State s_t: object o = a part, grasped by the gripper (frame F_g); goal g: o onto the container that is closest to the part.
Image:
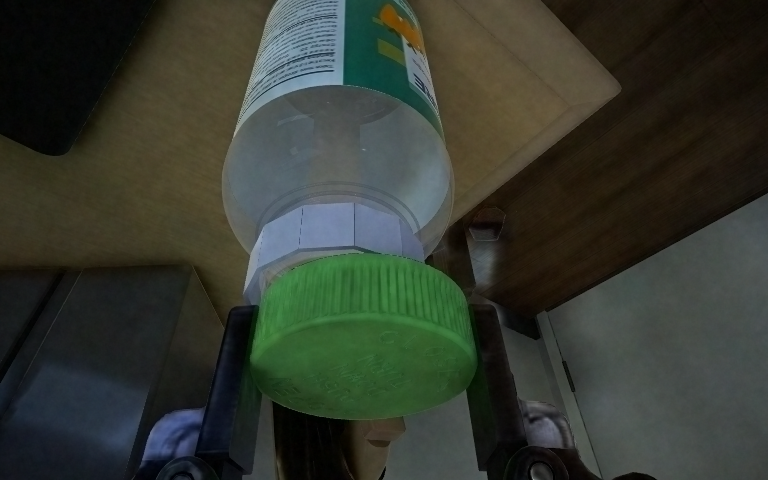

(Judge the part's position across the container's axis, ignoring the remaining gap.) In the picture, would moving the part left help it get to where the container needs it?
Yes
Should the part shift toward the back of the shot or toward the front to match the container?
Toward the front
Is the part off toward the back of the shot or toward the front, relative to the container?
Toward the back
